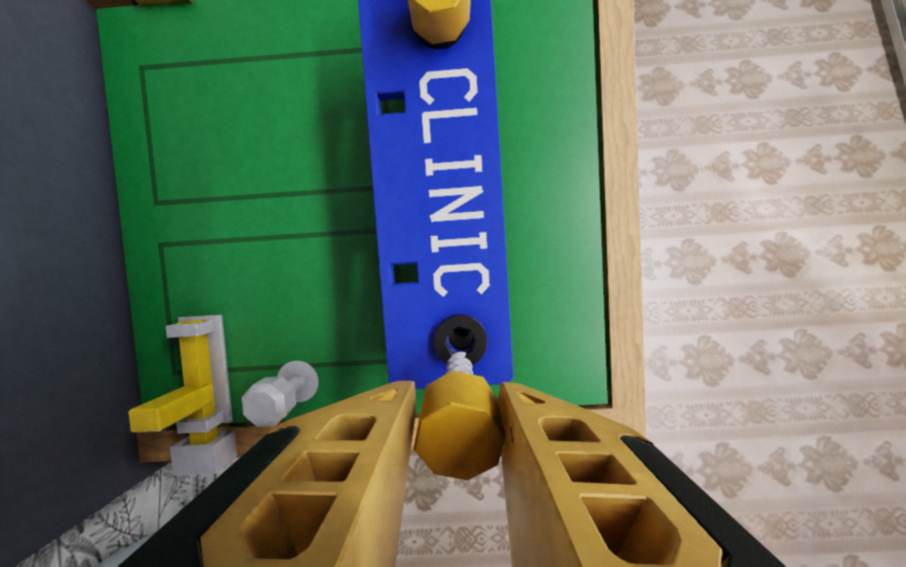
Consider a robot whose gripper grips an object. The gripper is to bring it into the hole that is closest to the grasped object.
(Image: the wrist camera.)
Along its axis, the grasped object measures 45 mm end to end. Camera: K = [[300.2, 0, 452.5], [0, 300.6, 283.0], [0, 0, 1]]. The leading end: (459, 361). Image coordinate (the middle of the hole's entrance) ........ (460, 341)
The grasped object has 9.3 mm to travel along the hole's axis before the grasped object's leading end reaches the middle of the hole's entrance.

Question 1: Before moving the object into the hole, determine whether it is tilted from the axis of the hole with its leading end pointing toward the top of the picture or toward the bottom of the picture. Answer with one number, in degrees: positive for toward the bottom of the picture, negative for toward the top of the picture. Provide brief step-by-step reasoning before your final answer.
Leading end at (459, 361)
30 mm back along its center line: (459, 408)
If it were straight, that would be at (459, 390)
The difference has a component of 18.7 px toward the bottom of the picture
At about 3.09 px/mm, that's 18.7 / 3.09 = 6.1 mm
Its back end leans asin(6.1 / 30) = 12° that way, so its leading end points toward the top of the picture
Answer: -12

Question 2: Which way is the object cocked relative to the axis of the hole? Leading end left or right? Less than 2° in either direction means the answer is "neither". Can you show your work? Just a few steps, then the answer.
Leading end at (459, 361)
30 mm back along its center line: (459, 408)
If it were straight, that would be at (459, 390)
The difference has a component of 0.1 px right
At about 3.15 px/mm, that's 0.1 / 3.15 = 0.0 mm
Its back end leans asin(0.0 / 30) = 0° that way
Answer: neither

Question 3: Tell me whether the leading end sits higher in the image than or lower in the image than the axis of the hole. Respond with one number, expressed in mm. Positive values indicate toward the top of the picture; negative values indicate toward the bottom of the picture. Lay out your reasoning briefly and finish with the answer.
Leading end at (459, 361), hole at (460, 341)
Gap along the axis ≈ 9.3 mm
Pushed straight in, it lands at (459, 355)
Its miss has a component of 13.1 px toward the bottom of the picture
Scale that way ≈ 2.22 px/mm
Offset = 13.1 / 2.22 = 5.9 mm
Answer: -5.9
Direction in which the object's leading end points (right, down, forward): [0.02, -0.25, 0.97]
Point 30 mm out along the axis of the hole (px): (460, 362)
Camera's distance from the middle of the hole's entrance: 13.6 cm
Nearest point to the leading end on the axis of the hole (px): (460, 347)
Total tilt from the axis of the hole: 12°
